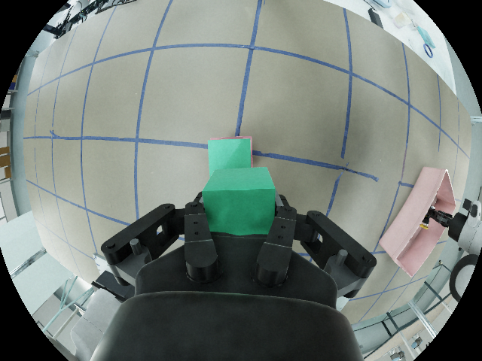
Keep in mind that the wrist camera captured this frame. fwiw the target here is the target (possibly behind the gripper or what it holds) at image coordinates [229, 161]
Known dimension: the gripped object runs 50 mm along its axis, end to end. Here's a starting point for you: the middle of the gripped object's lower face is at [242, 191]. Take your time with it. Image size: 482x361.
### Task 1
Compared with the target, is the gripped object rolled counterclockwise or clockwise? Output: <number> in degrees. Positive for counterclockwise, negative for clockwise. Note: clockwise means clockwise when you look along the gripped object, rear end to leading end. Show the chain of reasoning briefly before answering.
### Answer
Across its leading end, its midline runs from [217, 192] to [267, 190]
Matched to the target, that would run from [217, 191] to [267, 190]
So it's rolled about 2° counterclockwise
So: +2

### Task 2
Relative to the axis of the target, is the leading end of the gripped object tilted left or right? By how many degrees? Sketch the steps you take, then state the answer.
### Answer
Leading end at [242, 191]
50 mm back along its center line: [240, 219]
If it were straight, that would be at [240, 212]
The difference has a component of 0.2 px right
At about 1.43 px/mm, that's 0.2 / 1.43 = 0.1 mm
Its rear end leans asin(0.1 / 50) = 0° that way
So: 0°

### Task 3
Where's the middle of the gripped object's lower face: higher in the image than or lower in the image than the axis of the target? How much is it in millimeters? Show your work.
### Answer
Leading end at [242, 191], target at [229, 161]
Gap along the axis ≈ 30.8 mm
Pushed straight on, it lands at [242, 183]
Its miss has a component of 21.9 px toward the bottom of the picture
Scale that way ≈ 0.87 px/mm
Offset = 21.9 / 0.87 = 25.2 mm
So: lower, 25.2 mm

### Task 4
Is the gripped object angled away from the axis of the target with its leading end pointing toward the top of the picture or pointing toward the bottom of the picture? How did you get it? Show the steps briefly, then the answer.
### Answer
Leading end at [242, 191]
50 mm back along its center line: [240, 219]
If it were straight, that would be at [240, 212]
The difference has a component of 8.0 px toward the bottom of the picture
At about 1.29 px/mm, that's 8.0 / 1.29 = 6.2 mm
Its rear end leans asin(6.2 / 50) = 7° that way, so its leading end points toward the top of the picture
So: up

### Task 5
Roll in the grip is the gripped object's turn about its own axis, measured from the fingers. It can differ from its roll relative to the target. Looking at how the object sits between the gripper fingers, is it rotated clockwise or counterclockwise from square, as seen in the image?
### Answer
Counterclockwise

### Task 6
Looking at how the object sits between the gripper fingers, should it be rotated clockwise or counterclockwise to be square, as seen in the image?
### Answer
Clockwise

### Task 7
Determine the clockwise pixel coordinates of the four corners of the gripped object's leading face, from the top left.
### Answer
[214, 169], [267, 166], [267, 210], [219, 212]

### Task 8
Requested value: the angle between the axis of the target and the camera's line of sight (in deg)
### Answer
9°

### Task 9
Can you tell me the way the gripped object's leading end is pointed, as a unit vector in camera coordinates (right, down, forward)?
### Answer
[0.03, -0.35, 0.94]

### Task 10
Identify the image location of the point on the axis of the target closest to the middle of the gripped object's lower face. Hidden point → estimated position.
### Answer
[226, 165]
